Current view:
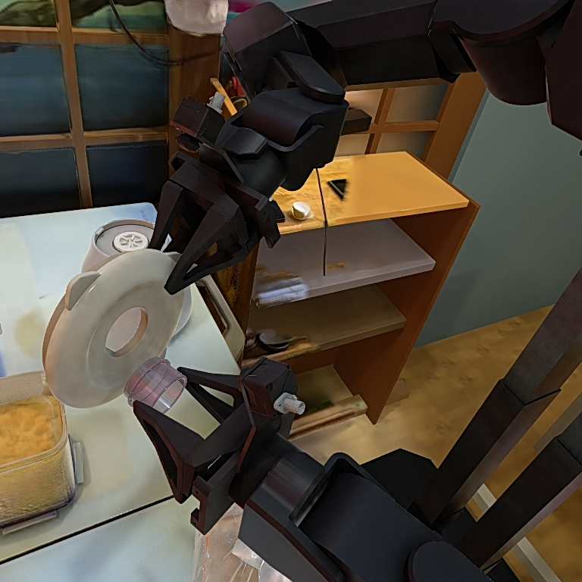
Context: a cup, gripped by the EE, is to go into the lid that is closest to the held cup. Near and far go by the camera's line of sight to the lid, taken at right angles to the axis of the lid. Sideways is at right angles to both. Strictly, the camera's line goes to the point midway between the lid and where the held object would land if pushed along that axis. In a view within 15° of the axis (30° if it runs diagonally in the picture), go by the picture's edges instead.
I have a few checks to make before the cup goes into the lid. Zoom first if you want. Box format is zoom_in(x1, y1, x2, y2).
zoom_in(0, 200, 300, 500)
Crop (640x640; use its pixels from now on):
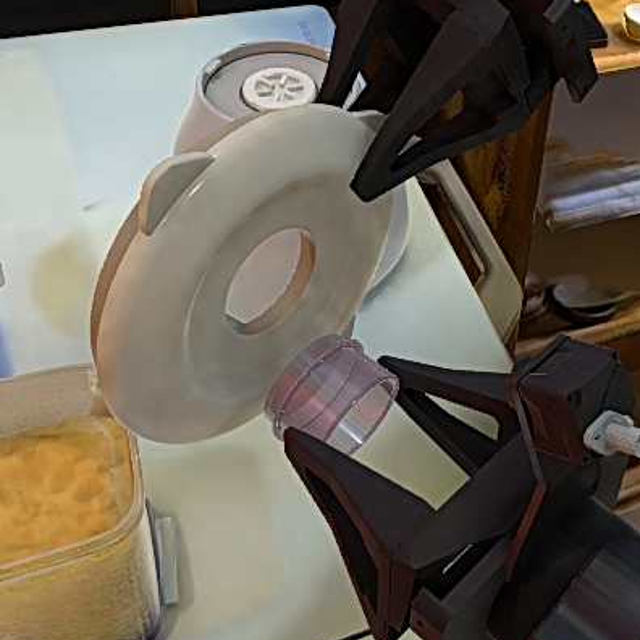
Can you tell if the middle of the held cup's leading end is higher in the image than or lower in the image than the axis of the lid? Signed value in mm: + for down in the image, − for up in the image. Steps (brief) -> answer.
Leading end at (303, 377), lid at (284, 289)
Gap along the axis ≈ 13.1 mm
Pushed straight in, it lands at (278, 361)
Its miss has a component of 64.0 px down in the image
Scale that way ≈ 2.74 px/mm
Offset = 64.0 / 2.74 = 23.4 mm
Final answer: 23.4
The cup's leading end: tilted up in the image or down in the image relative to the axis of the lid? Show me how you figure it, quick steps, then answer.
Leading end at (303, 377)
20 mm back along its center line: (342, 408)
If it were straight, that would be at (343, 402)
The difference has a component of 5.5 px down in the image
At about 2.77 px/mm, that's 5.5 / 2.77 = 2.0 mm
Its rear end leans asin(2.0 / 20) = 6° that way, so its leading end points up in the image
Final answer: Up
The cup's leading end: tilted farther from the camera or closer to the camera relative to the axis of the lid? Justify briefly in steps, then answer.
If it were straight, the cup would be seen about 61° from end-on
It's seen about 69° from end-on
Its rear end leans 69 - 61 = 8° farther from the camera, so its leading end points closer to the camera
Final answer: Closer
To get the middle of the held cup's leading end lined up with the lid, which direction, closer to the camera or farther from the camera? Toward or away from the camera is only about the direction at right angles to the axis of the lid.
Closer
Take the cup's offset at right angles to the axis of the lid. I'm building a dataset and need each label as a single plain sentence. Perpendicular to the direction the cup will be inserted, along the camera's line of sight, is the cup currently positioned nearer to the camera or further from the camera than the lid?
It is positioned further from the camera.
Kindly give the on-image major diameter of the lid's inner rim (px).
253 px
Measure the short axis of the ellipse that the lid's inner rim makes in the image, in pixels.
134 px
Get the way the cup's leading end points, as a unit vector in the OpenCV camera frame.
[-0.80, -0.55, 0.24]
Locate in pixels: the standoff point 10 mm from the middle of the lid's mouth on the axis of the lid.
(304, 301)
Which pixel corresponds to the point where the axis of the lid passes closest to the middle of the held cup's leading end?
(311, 305)
